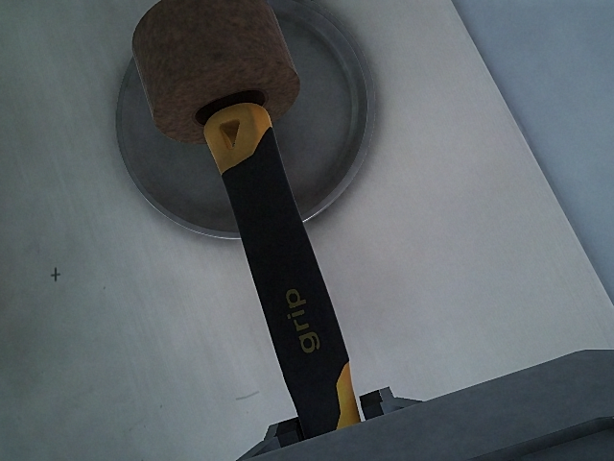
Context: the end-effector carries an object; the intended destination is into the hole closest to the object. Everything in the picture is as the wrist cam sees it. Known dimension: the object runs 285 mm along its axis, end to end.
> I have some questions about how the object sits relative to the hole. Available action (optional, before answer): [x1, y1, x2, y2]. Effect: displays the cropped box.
[70, 20, 370, 320]
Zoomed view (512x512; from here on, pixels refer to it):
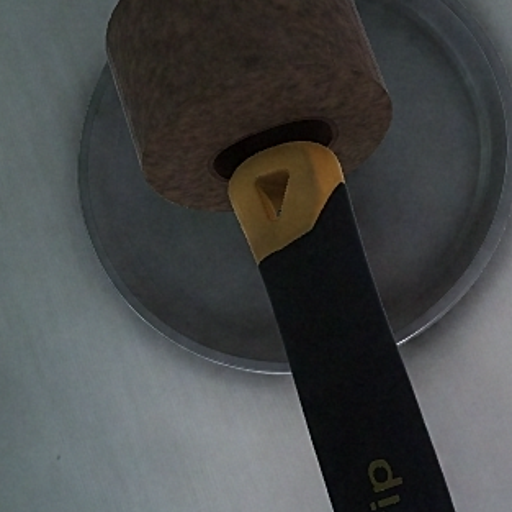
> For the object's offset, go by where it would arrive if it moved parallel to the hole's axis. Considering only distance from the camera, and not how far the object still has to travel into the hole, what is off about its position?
It is too close to the camera
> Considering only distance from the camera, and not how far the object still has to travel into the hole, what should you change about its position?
Move it farther from the camera
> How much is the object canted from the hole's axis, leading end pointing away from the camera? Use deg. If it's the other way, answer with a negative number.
7
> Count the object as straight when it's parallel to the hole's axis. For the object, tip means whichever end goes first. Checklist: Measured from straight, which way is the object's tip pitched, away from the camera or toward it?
The tip is pitched 7° away from the camera.
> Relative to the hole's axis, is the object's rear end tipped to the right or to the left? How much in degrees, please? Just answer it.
left, 1°
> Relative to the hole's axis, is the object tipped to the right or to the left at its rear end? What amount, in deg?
left, 1°
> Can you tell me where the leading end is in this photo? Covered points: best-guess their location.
(278, 160)
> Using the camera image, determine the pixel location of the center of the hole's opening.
(274, 151)
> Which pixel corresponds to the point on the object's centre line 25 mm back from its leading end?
(299, 227)
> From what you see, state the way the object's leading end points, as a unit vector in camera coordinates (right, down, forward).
[-0.31, -0.92, 0.25]
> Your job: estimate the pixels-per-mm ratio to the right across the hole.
3.0
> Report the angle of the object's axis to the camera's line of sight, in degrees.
56°
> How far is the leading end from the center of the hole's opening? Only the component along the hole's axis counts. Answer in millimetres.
6.2 mm
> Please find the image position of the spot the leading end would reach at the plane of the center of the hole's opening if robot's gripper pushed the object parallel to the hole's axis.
(272, 143)
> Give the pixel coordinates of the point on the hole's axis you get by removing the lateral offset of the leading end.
(280, 168)
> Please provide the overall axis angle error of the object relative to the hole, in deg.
7°
